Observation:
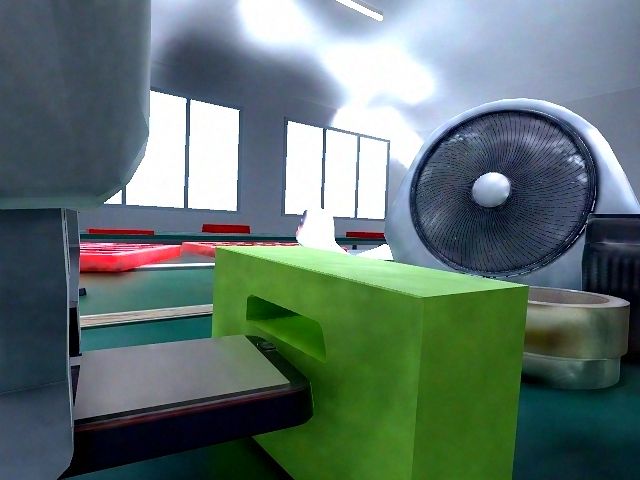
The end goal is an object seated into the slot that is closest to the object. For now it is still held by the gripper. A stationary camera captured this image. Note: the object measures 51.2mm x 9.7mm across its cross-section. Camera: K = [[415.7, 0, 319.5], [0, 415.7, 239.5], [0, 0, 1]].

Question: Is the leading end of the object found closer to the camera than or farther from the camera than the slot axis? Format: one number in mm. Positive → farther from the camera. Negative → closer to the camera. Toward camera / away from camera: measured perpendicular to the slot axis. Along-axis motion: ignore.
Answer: -7.0

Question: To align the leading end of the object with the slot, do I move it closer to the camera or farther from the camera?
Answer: farther

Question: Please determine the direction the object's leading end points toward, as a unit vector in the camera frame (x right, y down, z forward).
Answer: [0.89, 0.00, 0.46]

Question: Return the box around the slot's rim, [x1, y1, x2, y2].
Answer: [246, 294, 326, 361]

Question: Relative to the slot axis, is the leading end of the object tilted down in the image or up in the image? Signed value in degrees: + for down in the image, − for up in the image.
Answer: 2

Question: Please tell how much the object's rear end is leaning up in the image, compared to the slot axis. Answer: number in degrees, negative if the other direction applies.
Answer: 2

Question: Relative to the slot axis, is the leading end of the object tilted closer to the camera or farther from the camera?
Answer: closer

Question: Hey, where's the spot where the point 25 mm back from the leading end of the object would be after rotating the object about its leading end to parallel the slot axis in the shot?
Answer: [210, 384]

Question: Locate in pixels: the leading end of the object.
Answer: [286, 369]

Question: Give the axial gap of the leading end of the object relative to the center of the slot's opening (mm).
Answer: 4.5

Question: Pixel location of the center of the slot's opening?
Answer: [281, 323]

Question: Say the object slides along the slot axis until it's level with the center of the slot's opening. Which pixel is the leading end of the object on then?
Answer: [298, 366]

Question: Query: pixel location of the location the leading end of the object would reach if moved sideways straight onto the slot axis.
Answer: [269, 324]

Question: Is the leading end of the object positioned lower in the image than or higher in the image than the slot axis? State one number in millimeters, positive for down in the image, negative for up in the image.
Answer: 14.7

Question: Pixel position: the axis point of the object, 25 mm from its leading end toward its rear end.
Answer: [206, 381]
